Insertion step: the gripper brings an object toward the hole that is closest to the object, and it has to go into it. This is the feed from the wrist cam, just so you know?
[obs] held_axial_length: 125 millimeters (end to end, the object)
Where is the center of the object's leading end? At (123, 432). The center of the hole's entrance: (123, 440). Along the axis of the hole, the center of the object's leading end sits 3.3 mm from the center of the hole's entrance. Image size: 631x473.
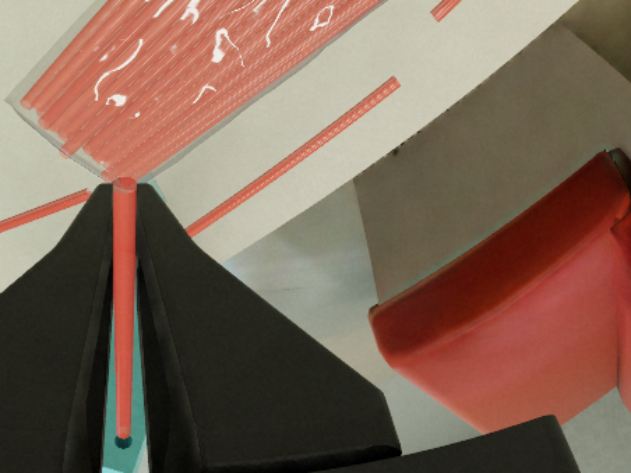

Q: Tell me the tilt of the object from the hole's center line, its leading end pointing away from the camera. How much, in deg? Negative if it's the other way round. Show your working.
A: Leading end at (123, 432)
50 mm back along its center line: (123, 369)
If it were straight, that would be at (126, 372)
The difference has a component of 3.1 px away from the camera
At about 2.81 px/mm, that's 3.1 / 2.81 = 1.1 mm
Its rear end leans asin(1.1 / 50) = 1° that way, so its leading end points toward the camera
Answer: -1
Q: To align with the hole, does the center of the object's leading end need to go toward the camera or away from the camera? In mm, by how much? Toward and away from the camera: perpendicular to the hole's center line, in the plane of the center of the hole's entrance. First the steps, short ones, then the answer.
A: Leading end at (123, 432), hole at (123, 440)
Gap along the axis ≈ 3.3 mm
Pushed straight in, it lands at (123, 435)
Its miss has a component of 5.5 px away from the camera
Scale that way ≈ 2.32 px/mm
Offset = 5.5 / 2.32 = 2.4 mm
Answer: 2.4 mm toward
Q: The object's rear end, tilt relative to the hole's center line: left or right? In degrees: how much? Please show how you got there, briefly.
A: Leading end at (123, 432)
50 mm back along its center line: (123, 369)
If it were straight, that would be at (126, 372)
The difference has a component of 2.2 px left
At about 3.3 px/mm, that's 2.2 / 3.3 = 0.7 mm
Its rear end leans asin(0.7 / 50) = 1° that way, so its leading end points right
Answer: 1 degree left
